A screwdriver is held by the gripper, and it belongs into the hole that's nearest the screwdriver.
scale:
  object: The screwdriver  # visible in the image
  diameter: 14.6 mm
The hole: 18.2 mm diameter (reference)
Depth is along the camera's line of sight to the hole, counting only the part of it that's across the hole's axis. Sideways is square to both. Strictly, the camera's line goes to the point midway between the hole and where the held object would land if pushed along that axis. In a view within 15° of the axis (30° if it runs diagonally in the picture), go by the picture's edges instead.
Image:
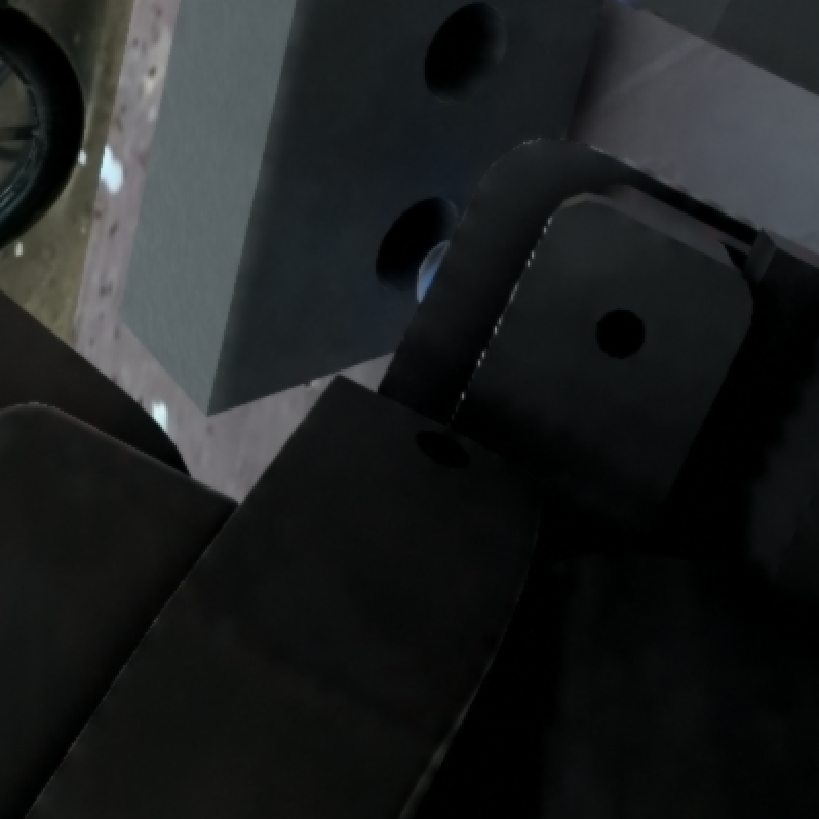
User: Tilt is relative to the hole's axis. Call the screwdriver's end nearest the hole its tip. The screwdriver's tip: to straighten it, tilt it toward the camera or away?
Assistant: Away, by 5°.
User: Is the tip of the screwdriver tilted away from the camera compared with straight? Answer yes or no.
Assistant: no
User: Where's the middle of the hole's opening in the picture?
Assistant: [418, 245]
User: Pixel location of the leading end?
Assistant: [435, 261]
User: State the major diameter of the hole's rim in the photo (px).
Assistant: 110 px
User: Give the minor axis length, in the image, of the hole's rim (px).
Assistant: 64 px
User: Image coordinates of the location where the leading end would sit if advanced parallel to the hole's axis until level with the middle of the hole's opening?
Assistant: [416, 247]
